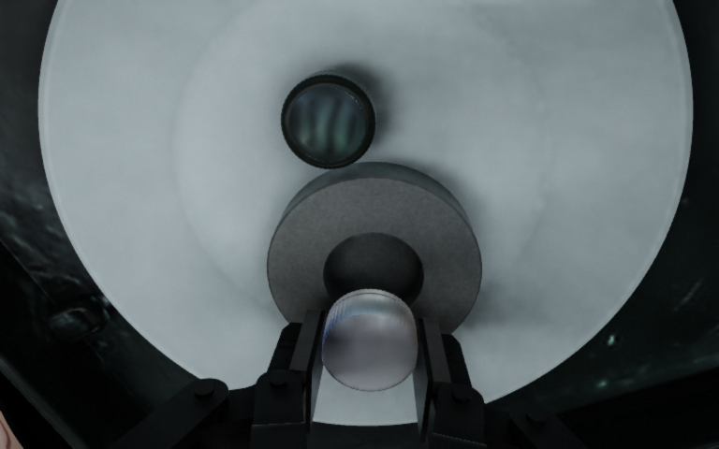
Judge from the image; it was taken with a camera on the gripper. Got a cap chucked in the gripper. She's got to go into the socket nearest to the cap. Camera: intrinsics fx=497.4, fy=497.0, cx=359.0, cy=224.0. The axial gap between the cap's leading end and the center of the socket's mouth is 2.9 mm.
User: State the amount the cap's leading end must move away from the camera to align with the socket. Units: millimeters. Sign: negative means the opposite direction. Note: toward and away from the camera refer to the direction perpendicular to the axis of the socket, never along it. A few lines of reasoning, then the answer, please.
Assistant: Leading end at (370, 325), socket at (373, 277)
Gap along the axis ≈ 2.9 mm
Pushed straight in, it lands at (370, 320)
Its miss has a component of 43.4 px farther from the camera
Scale that way ≈ 2.31 px/mm
Offset = 43.4 / 2.31 = 18.8 mm
Answer: -18.8
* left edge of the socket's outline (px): (323, 275)
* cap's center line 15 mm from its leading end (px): (369, 352)
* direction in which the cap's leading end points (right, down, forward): [0.05, -0.43, 0.90]
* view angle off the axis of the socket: 32°
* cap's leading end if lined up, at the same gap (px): (373, 281)
